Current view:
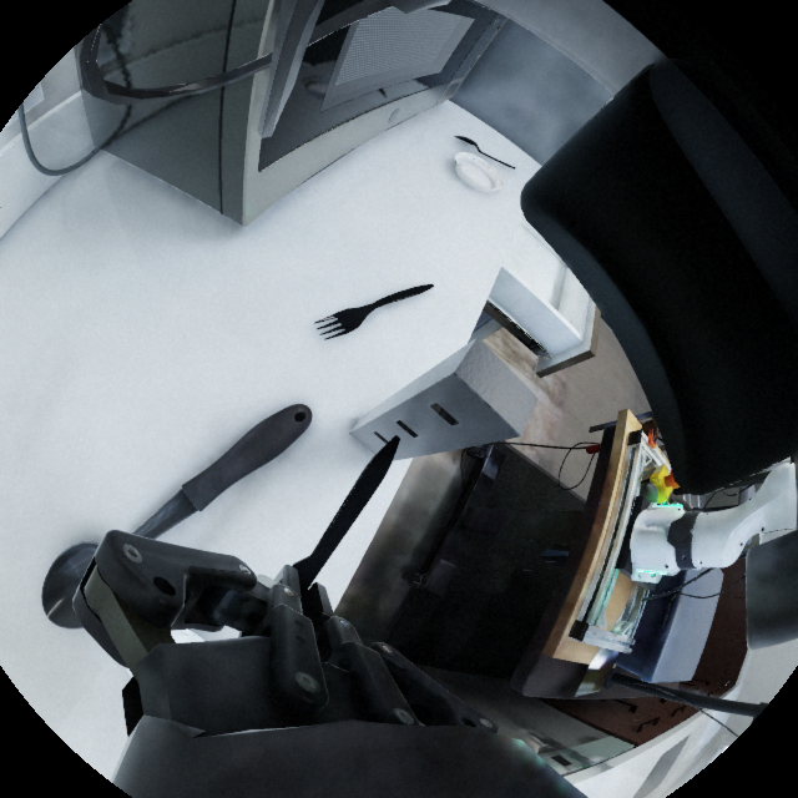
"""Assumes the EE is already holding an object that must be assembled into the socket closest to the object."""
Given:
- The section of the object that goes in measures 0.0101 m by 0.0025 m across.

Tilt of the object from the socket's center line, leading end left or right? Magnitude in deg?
3° left
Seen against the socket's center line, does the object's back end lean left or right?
Right
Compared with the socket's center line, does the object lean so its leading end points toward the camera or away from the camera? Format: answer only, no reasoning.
Away
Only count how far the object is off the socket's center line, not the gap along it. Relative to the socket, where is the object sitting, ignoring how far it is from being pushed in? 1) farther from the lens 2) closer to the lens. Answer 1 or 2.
1
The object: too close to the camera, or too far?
Too far
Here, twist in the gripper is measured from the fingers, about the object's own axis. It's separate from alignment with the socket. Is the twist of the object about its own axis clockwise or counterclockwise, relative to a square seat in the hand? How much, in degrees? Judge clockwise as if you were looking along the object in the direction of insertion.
Unclear from this view: probably between 33° clockwise and 3° counterclockwise. A closer look or another angle would help.
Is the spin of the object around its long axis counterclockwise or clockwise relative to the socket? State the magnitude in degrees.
Hard to tell from this view: somewhere between 17° clockwise and 19° counterclockwise. A closer look or another angle would help.
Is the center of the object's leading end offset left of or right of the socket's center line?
Left
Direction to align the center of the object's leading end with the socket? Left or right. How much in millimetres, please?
2 mm right
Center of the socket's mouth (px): [407, 429]
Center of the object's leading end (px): [397, 437]
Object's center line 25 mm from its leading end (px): [378, 468]
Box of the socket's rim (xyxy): [395, 419, 419, 437]
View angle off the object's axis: 59°
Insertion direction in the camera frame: [0.55, -0.73, 0.42]
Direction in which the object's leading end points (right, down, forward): [0.46, -0.66, 0.59]
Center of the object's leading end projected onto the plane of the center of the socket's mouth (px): [402, 430]
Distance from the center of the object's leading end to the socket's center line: 7 mm
